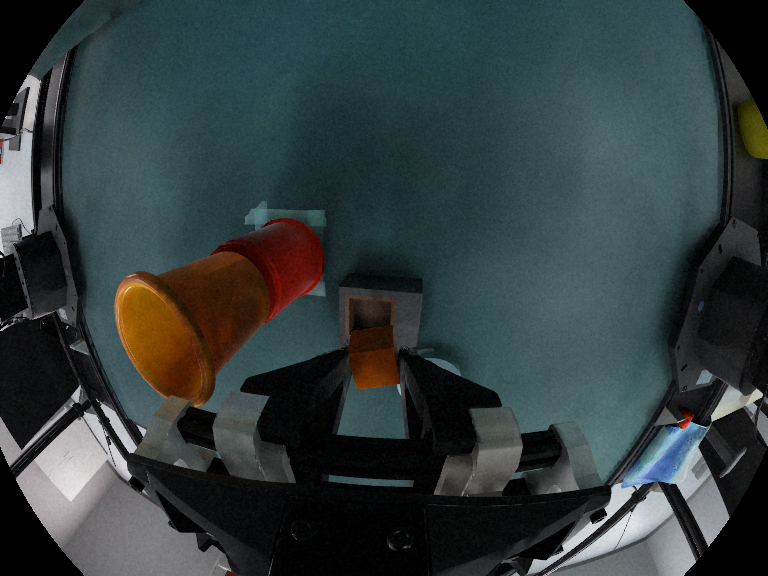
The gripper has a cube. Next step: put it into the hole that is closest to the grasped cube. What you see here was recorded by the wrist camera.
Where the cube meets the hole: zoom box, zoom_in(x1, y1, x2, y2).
zoom_in(330, 270, 440, 380)
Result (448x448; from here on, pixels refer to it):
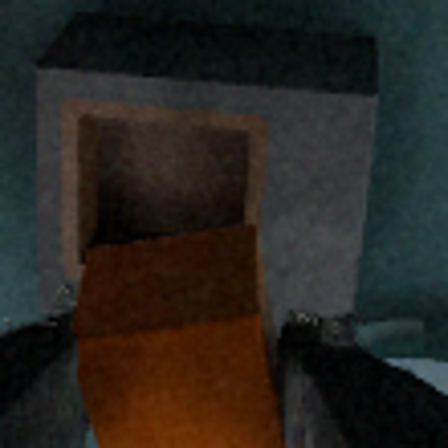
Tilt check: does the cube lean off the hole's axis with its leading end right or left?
Left
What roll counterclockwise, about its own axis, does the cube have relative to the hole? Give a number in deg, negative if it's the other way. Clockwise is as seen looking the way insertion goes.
+13
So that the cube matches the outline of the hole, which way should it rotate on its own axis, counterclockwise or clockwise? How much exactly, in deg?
Clockwise, 13 deg
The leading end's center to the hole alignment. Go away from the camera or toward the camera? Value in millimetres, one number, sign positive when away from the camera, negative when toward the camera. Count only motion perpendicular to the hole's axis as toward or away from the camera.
-4.0
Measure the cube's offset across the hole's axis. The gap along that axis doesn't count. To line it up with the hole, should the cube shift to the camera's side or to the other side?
the camera's side
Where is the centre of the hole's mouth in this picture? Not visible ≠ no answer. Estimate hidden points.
x=161, y=201
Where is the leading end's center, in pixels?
x=186, y=306
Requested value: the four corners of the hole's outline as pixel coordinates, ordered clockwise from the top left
x=78, y=114, x=250, y=130, x=240, y=283, x=78, y=265
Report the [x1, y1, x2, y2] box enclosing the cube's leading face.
[86, 221, 281, 384]
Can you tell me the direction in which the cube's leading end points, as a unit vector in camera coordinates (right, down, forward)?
[0.00, -0.35, 0.94]
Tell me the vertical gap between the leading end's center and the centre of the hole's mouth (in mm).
21.9 mm
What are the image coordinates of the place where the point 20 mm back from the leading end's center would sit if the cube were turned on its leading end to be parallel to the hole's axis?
x=164, y=383
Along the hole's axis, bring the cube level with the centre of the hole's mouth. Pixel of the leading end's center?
x=205, y=238
